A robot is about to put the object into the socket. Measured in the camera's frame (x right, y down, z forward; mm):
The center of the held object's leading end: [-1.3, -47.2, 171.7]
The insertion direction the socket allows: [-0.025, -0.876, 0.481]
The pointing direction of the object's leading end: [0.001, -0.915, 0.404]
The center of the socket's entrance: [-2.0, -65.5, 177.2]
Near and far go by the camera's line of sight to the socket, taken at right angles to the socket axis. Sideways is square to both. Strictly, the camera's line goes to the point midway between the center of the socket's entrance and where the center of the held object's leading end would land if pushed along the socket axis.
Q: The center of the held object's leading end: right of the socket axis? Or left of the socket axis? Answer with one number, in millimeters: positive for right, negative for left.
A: +0.2
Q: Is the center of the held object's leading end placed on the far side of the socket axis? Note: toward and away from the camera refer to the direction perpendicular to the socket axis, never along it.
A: yes
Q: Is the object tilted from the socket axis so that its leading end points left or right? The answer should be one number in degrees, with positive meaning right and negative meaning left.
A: +2
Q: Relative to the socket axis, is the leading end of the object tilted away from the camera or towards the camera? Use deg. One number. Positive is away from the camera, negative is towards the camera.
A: -5
